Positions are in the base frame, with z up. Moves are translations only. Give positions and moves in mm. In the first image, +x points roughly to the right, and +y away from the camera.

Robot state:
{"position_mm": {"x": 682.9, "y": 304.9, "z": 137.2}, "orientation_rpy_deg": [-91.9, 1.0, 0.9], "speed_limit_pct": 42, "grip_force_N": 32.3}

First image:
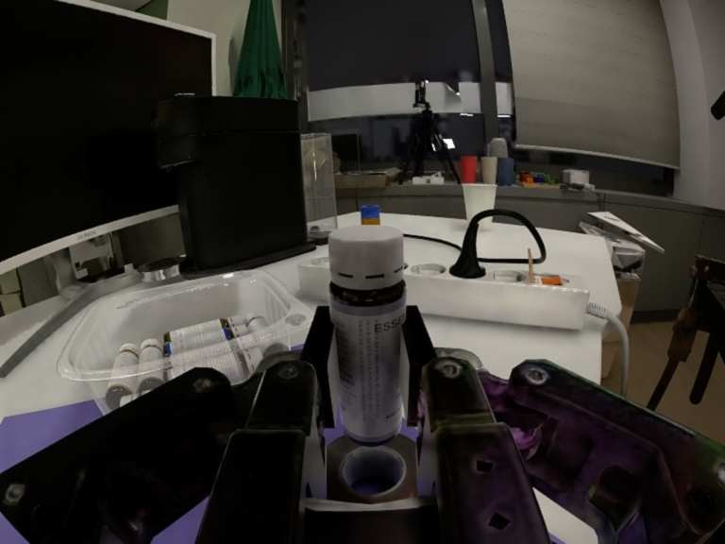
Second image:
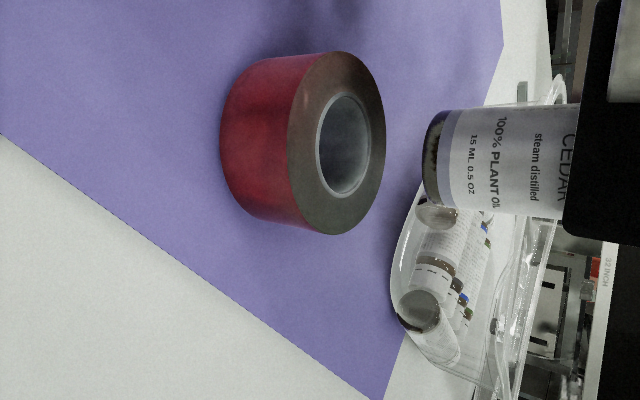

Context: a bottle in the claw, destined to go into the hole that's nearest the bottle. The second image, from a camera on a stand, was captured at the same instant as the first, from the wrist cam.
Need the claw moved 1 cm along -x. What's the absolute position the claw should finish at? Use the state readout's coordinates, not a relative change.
{"x": 672.9, "y": 304.9, "z": 137.2}
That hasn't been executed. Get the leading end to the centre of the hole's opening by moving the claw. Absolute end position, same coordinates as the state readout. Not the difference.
{"x": 682.8, "y": 302.6, "z": 110.6}
